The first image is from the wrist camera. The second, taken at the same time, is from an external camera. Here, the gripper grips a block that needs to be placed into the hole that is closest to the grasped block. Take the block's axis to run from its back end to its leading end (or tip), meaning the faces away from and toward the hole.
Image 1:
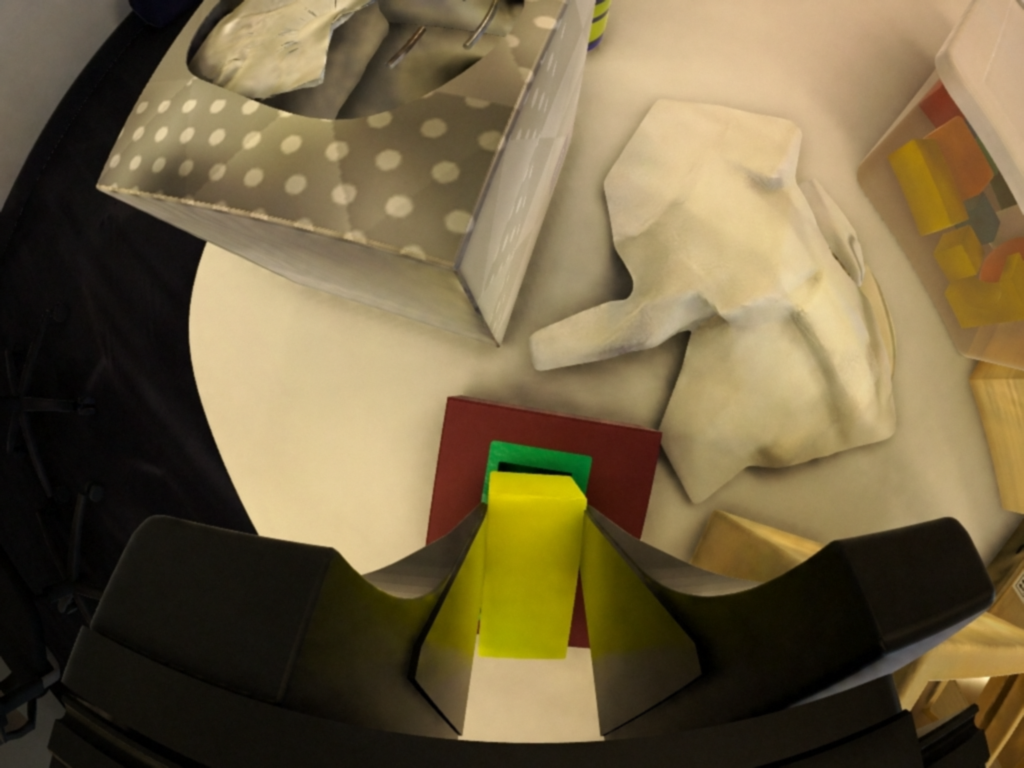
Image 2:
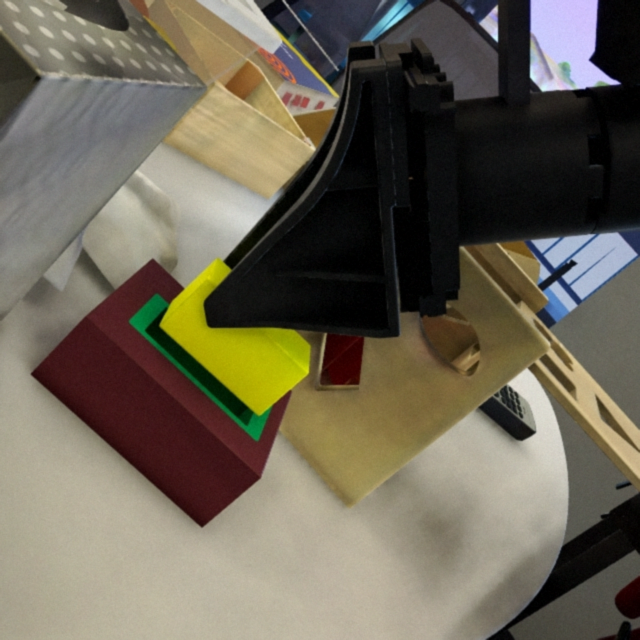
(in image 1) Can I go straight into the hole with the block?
No. Swing the block's back end 3 deg to the left, pivoting on its leading end. Turn it 5 deg clockwise, as seen from its back end. Then guide it straight in.

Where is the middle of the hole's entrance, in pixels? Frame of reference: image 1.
(525, 542)

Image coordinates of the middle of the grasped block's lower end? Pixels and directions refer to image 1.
(524, 548)

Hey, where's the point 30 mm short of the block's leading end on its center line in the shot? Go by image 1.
(530, 584)

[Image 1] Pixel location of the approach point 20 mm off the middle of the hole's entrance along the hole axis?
(525, 562)

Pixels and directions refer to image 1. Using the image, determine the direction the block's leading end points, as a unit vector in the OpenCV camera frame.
[-0.03, -0.02, 1.00]

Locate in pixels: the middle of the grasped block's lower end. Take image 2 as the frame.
(214, 358)

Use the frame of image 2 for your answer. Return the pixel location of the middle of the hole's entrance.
(205, 365)

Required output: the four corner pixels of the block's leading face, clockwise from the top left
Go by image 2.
(171, 301), (264, 387), (258, 417), (157, 326)

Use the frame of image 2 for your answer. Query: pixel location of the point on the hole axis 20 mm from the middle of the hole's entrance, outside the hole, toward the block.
(235, 336)

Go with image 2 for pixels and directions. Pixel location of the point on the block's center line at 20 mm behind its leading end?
(245, 329)

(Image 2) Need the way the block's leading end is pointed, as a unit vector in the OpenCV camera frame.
[-0.72, 0.64, 0.27]

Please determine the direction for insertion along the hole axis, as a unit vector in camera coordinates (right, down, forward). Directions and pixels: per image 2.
[-0.70, 0.64, 0.33]

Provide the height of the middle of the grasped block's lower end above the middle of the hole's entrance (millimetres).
5 mm

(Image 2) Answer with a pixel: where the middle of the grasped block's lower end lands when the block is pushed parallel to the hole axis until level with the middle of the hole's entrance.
(206, 366)

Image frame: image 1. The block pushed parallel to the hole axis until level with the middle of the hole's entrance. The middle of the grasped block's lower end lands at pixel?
(524, 543)

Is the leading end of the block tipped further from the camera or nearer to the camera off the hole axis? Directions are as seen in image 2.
Nearer

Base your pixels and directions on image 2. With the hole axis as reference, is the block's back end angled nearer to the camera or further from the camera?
Further
